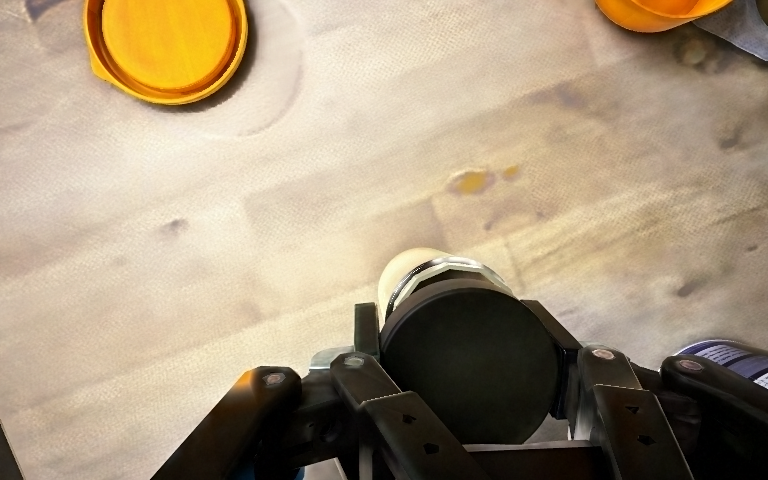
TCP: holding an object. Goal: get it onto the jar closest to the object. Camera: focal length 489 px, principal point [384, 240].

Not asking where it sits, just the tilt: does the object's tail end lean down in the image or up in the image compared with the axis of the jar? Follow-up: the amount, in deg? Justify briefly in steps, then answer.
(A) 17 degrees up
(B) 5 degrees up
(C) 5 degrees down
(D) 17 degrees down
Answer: Leading end at [459, 361]
10 mm back along its center line: [466, 375]
If it were straight, that would be at [466, 372]
The difference has a component of 3.2 px down in the image
At about 3.61 px/mm, that's 3.2 / 3.61 = 0.9 mm
Its tail end leans asin(0.9 / 10) = 5° that way, so its leading end points up in the image
So: C
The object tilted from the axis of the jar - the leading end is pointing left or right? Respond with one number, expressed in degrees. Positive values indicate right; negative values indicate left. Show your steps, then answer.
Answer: Leading end at [459, 361]
10 mm back along its center line: [466, 375]
If it were straight, that would be at [466, 372]
The difference has a component of 0.7 px right
At about 3.63 px/mm, that's 0.7 / 3.63 = 0.2 mm
Its tail end leans asin(0.2 / 10) = 1° that way, so its leading end points left
So: -1
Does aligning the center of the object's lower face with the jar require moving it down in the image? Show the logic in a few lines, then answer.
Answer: Leading end at [459, 361], jar at [458, 330]
Gap along the axis ≈ 18.3 mm
Pushed straight on, it lands at [448, 345]
Its miss has a component of 14.7 px down in the image
Scale that way ≈ 2.99 px/mm
Offset = 14.7 / 2.99 = 4.9 mm
So: no
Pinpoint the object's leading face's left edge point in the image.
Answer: [373, 363]
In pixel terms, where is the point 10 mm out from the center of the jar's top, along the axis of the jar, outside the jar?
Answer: [464, 338]
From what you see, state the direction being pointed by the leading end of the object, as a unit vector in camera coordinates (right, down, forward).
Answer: [-0.05, -0.13, 0.99]
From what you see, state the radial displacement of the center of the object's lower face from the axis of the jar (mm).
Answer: 5.8 mm
